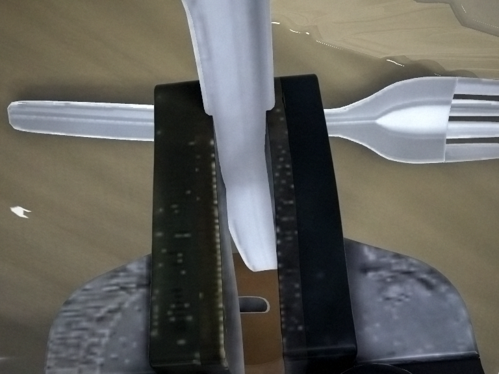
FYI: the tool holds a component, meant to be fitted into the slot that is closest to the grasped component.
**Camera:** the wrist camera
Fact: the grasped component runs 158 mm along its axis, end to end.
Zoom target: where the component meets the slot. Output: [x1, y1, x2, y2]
[160, 134, 400, 374]
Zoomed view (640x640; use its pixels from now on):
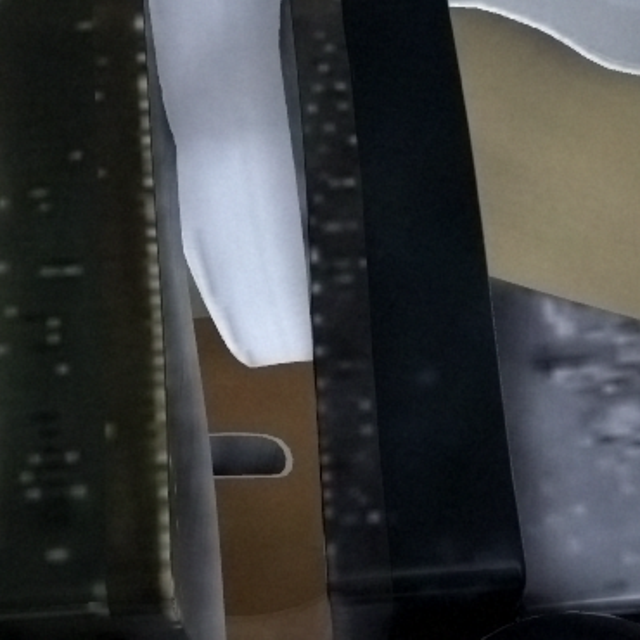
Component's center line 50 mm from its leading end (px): (222, 106)
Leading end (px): (285, 356)

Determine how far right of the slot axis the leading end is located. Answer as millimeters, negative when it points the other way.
3.3
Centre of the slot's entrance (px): (228, 455)

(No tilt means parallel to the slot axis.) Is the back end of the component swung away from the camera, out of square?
No

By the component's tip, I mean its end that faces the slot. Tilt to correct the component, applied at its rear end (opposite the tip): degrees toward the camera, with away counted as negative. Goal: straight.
-20°
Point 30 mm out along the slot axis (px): (265, 269)
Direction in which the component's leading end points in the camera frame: [0.10, 0.43, 0.90]

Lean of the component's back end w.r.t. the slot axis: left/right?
Left
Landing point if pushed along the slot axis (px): (258, 469)
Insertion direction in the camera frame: [-0.11, 0.68, 0.73]

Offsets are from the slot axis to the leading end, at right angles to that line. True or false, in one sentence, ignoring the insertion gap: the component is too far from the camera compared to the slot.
False, it is not too far from the camera.
